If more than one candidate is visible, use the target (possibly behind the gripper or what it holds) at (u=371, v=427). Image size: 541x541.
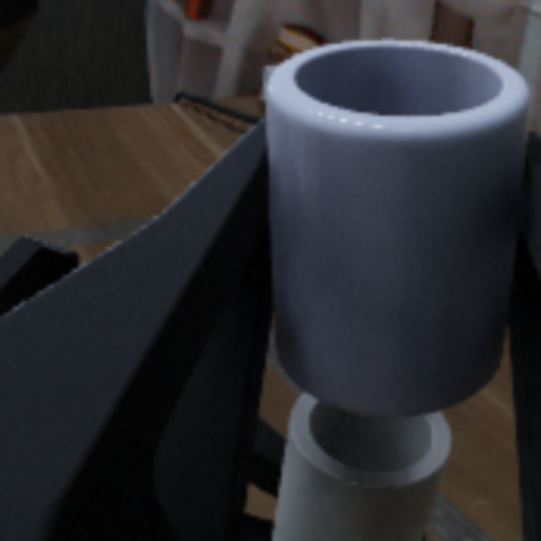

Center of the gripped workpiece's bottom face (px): (389, 345)
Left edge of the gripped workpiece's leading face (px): (278, 331)
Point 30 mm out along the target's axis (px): (404, 276)
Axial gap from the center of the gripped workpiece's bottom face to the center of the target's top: 18 mm
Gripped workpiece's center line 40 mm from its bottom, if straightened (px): (441, 96)
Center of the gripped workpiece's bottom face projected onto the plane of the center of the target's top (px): (370, 429)
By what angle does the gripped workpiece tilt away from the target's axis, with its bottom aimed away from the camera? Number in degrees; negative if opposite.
1
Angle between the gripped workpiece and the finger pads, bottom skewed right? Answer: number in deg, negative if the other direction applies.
0
